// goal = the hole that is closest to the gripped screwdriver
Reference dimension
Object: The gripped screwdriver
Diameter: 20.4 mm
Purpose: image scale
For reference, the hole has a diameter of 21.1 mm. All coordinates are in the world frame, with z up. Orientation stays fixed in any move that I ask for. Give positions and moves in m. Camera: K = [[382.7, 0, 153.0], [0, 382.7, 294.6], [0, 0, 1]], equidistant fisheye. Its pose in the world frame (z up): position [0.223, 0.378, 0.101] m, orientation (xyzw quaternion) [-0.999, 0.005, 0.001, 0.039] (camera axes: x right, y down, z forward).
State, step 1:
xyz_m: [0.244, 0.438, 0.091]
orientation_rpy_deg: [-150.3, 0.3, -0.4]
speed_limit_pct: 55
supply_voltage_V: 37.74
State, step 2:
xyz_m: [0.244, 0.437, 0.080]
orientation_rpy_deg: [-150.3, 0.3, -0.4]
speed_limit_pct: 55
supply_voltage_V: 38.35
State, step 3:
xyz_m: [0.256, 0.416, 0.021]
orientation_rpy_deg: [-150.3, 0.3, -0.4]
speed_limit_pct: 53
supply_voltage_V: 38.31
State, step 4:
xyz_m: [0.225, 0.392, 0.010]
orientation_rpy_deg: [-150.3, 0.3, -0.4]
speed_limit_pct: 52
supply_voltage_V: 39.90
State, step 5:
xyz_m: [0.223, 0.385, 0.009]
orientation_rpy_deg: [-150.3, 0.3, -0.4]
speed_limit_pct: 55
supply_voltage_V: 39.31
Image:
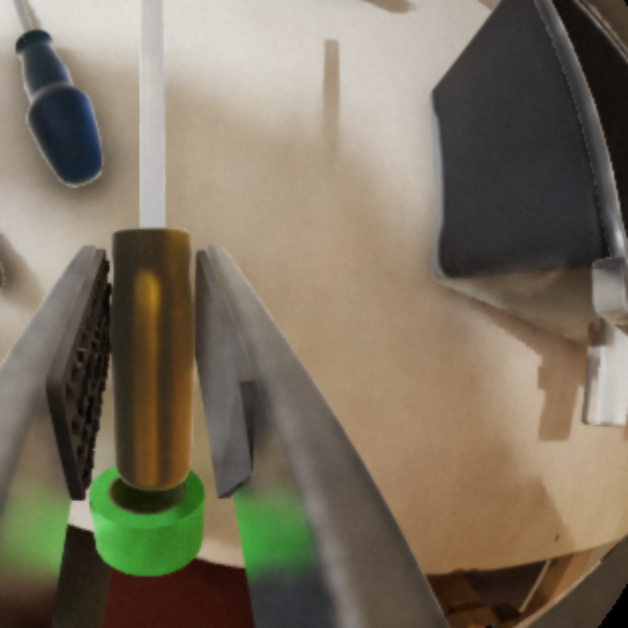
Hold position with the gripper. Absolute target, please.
[0.223, 0.385, 0.009]

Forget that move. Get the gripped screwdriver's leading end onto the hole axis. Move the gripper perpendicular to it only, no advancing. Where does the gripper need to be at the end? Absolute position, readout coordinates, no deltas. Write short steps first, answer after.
Now at [0.223, 0.385, 0.009]
Move by [-0.002, 0.001, -0.004]
x: 0.223 - 0.002 = 0.221
y: 0.385 + 0.001 = 0.386
z: 0.009 - 0.004 = 0.005
Final answer: [0.221, 0.386, 0.005]
